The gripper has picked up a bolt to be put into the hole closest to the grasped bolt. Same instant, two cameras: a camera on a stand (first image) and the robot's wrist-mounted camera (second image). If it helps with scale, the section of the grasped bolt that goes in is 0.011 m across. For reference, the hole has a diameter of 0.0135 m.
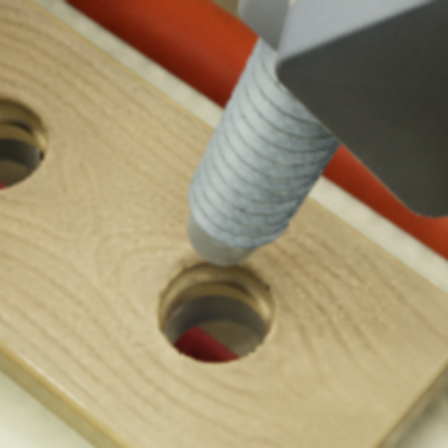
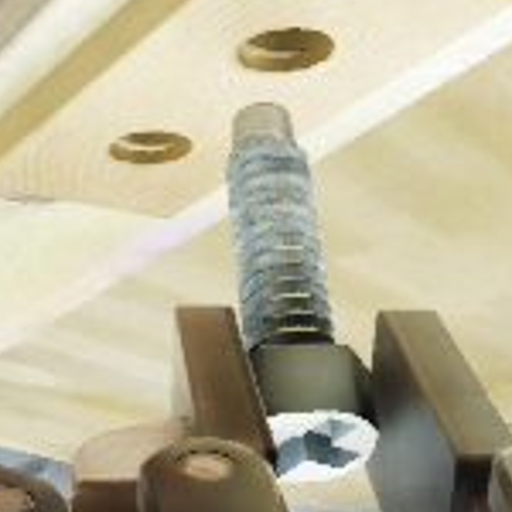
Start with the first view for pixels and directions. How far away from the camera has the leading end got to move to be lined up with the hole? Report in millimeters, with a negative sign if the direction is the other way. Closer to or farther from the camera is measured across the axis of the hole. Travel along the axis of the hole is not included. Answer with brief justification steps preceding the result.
The first view: leading end at (221, 234), hole at (215, 310)
The second view: leading end at (260, 119), hole at (285, 52)
Let g be the gap along the axis, d the offset away from the first view's camera, and s the offset to the right in the first view
s ≈ 0.6 mm
In the first view it looks 8.4 mm out along the axis: 0.47 g + 0.89 d = 8.4
In the second view it looks 8.8 mm out along the axis: 0.89 g + 0.01 d - 0.46 s = 8.8
Solving: g = 10.2 mm, d = 4.1 mm
So: -4.1
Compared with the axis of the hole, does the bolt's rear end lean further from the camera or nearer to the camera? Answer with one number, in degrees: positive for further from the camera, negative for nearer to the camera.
-3
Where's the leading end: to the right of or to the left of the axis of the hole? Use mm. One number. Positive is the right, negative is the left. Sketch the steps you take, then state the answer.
Leading end at (221, 234), hole at (215, 310)
Gap along the axis ≈ 10.2 mm
Pushed straight in, it lands at (220, 279)
Its miss has a component of 5.0 px to the right
Scale that way ≈ 8.44 px/mm
Offset = 5.0 / 8.44 = 0.6 mm
So: 0.6
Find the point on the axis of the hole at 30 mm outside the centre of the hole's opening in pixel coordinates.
(216, 165)
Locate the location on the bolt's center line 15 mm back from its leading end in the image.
(259, 167)
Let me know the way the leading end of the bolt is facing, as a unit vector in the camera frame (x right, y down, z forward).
[-0.25, 0.31, 0.92]
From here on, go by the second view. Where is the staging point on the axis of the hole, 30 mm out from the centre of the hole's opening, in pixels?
(302, 252)
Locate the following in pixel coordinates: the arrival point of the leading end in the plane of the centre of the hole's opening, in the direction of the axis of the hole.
(255, 53)
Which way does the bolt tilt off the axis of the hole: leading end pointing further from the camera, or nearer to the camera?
further
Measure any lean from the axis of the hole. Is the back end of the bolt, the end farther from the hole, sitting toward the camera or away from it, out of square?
Toward the camera
